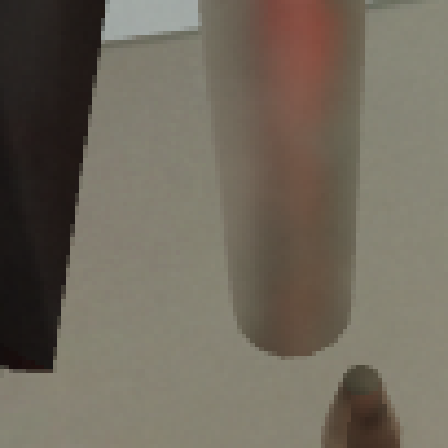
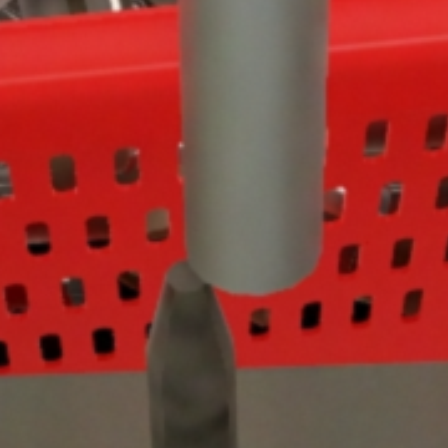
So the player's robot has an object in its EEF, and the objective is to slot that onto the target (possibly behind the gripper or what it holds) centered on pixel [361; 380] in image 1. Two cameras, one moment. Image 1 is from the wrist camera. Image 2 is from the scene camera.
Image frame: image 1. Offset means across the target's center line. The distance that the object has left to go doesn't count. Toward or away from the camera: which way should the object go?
Toward the camera

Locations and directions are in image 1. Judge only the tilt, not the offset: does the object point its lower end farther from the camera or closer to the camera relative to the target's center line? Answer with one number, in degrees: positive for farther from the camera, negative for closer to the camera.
8

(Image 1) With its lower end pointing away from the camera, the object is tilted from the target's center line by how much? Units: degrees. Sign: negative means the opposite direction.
8

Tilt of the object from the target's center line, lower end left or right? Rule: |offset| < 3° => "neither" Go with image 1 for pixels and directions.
neither
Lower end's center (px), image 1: [292, 304]
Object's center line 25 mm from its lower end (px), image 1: [288, 184]
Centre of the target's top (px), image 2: [187, 275]
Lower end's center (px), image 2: [253, 247]
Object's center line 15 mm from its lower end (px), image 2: [253, 116]
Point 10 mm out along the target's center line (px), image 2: [184, 205]
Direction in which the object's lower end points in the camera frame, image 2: [-0.03, 0.79, 0.62]
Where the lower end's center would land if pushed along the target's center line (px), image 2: [253, 315]
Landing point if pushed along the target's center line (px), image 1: [295, 352]

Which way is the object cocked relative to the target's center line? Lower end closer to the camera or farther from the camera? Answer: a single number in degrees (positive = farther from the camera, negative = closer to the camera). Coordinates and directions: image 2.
-8

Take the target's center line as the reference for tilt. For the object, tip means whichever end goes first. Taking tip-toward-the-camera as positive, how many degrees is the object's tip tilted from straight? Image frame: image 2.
8 degrees
